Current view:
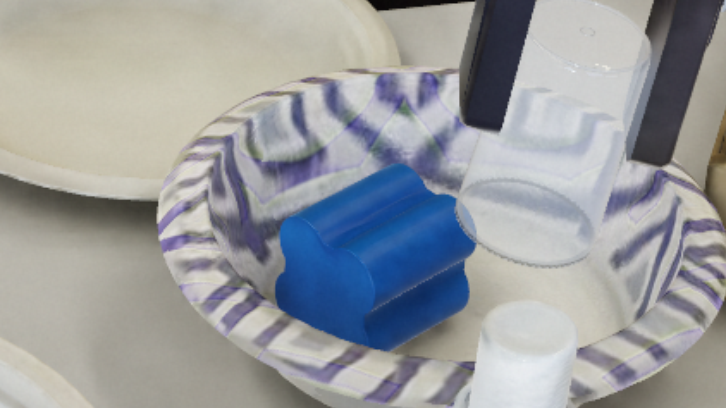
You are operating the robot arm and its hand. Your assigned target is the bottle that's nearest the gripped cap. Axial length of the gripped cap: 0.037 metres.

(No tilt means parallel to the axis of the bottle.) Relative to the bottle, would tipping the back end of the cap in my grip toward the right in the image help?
No
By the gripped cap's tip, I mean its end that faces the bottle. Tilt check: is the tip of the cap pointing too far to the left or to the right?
left
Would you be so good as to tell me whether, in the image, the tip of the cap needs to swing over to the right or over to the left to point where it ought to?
It needs to swing 9° over to the right.
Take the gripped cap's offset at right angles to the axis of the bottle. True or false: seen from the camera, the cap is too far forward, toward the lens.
True
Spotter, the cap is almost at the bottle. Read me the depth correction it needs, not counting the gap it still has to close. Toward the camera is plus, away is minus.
-3.6 mm
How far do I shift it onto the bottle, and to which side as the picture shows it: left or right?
3.1 mm to the right
